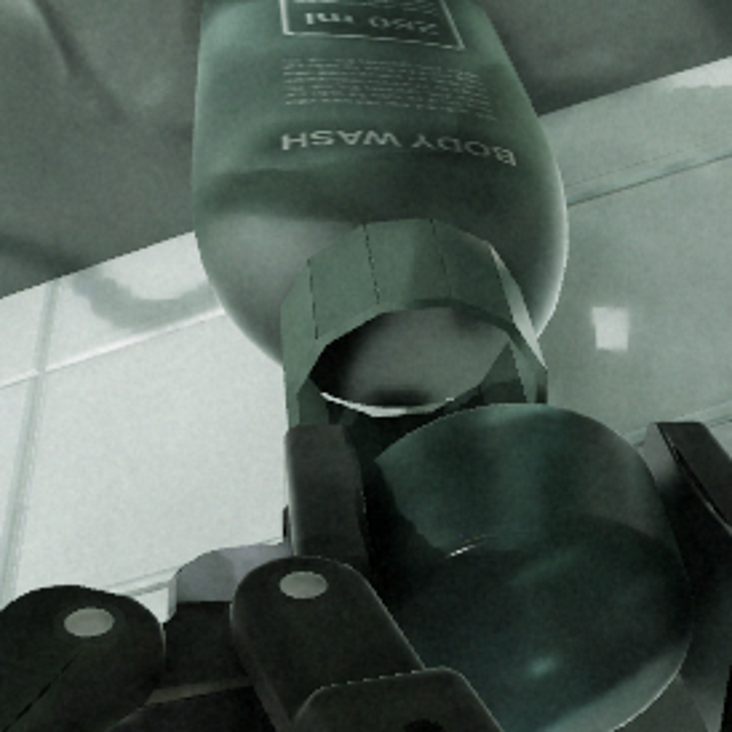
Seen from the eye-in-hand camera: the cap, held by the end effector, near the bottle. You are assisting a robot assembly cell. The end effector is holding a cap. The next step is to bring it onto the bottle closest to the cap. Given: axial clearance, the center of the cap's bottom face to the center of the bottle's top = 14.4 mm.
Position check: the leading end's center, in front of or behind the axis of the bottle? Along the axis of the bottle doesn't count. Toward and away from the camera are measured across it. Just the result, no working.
Behind
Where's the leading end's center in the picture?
x=498, y=520
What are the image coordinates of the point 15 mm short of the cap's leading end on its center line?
x=519, y=606
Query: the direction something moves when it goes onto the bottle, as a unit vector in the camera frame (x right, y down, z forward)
[0.02, -0.59, 0.81]
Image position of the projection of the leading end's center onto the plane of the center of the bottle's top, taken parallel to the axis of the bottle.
x=480, y=445
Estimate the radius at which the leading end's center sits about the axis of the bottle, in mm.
10.0
